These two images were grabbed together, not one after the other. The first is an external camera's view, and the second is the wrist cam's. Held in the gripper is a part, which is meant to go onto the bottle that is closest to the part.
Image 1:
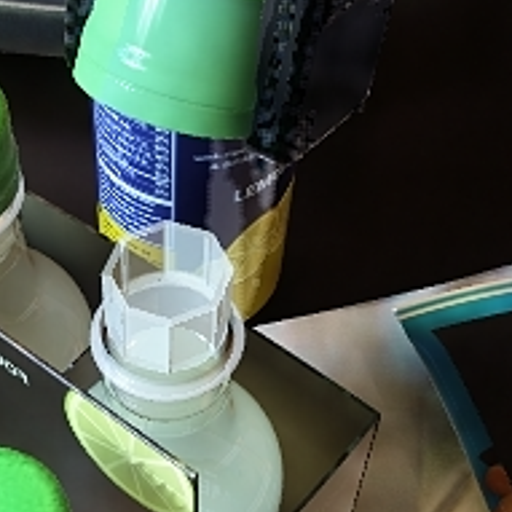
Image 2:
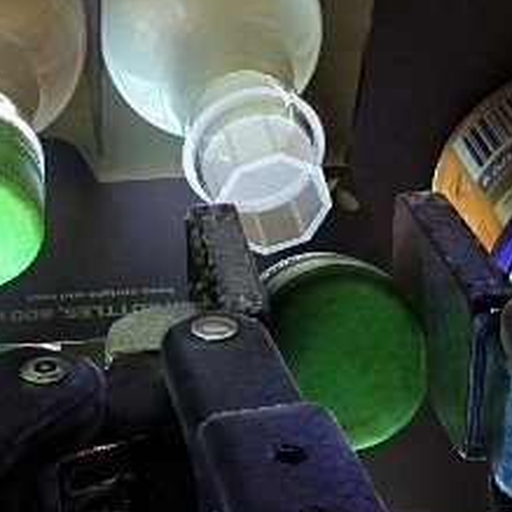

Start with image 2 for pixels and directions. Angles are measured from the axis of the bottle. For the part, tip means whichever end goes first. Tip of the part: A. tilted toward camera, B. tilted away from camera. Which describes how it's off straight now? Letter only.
B
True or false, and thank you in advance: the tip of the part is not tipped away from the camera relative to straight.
False
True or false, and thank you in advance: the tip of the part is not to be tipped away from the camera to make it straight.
True
